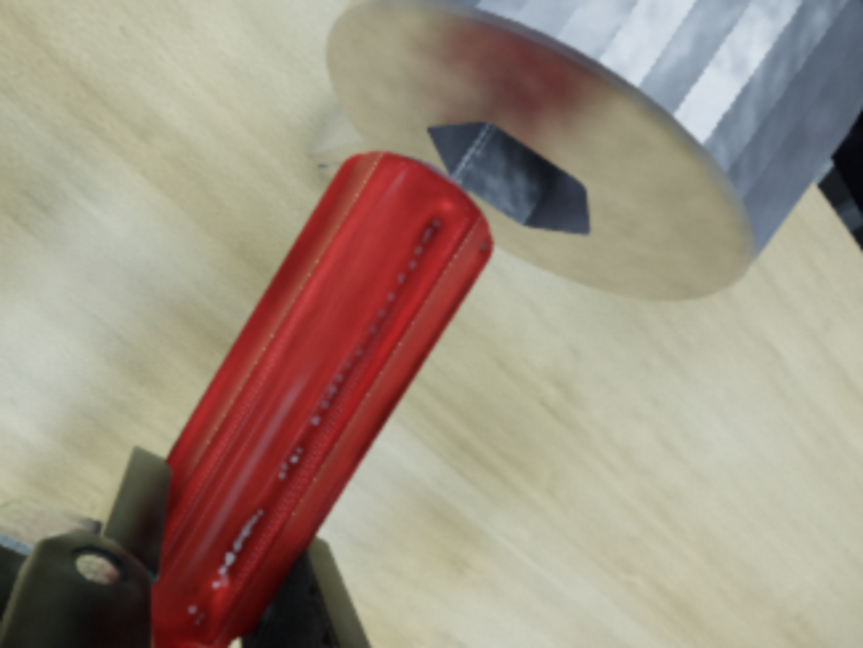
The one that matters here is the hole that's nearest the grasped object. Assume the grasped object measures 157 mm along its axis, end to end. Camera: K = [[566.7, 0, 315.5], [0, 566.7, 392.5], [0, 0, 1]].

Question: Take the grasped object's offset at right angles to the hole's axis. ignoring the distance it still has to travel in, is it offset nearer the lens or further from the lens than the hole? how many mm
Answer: further from the lens, 1.9 mm
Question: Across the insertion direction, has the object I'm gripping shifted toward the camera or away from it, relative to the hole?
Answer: It has shifted away from the camera.
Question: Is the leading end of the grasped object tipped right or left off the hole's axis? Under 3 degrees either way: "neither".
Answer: neither
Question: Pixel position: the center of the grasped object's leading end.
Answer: (436, 177)
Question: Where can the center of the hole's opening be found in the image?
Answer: (508, 181)
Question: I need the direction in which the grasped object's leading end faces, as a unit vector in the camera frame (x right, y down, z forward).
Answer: [0.52, -0.85, -0.08]
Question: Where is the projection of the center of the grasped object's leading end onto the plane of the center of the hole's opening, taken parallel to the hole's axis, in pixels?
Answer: (453, 151)
